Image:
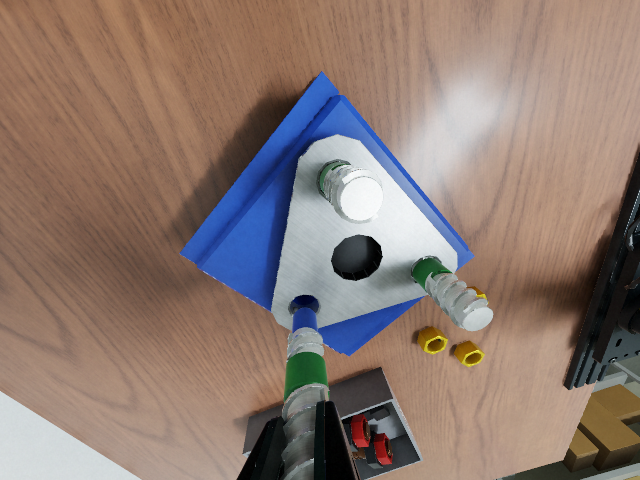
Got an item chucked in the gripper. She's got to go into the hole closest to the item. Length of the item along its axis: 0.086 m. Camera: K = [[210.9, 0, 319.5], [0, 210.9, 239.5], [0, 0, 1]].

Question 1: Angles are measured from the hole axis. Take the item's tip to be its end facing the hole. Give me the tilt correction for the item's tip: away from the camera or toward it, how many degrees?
Toward the camera, 4.2°
